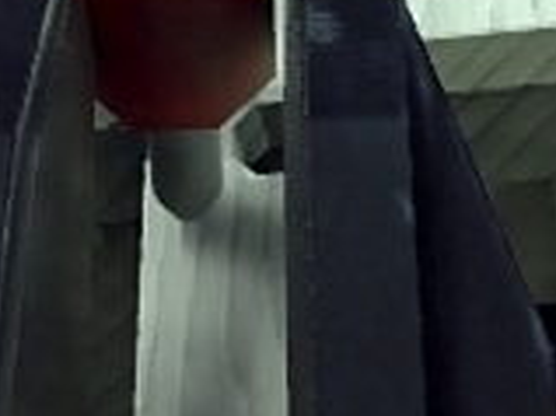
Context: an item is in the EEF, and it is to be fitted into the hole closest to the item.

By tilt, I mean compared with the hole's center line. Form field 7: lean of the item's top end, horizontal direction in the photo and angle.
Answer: Right, 9°
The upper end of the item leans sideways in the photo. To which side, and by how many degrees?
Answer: Right, 9°
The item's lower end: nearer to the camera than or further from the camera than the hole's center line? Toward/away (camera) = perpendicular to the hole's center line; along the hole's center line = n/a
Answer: nearer
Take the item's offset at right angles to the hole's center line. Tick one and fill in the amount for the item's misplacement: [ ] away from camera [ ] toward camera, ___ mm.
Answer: Toward camera, 5.4 mm
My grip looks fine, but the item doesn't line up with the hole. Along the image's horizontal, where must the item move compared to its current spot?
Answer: To the right of it.
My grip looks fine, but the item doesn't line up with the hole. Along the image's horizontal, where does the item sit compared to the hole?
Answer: To the left of it.
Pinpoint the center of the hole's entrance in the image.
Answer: x=271, y=131
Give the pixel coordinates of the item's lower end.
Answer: x=189, y=207
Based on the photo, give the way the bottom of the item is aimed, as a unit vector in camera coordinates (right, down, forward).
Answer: [0.02, 0.71, 0.70]
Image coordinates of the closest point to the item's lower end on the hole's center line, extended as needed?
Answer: x=268, y=120
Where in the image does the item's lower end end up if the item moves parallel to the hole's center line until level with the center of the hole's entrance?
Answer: x=193, y=217
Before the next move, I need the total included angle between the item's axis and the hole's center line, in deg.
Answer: 9
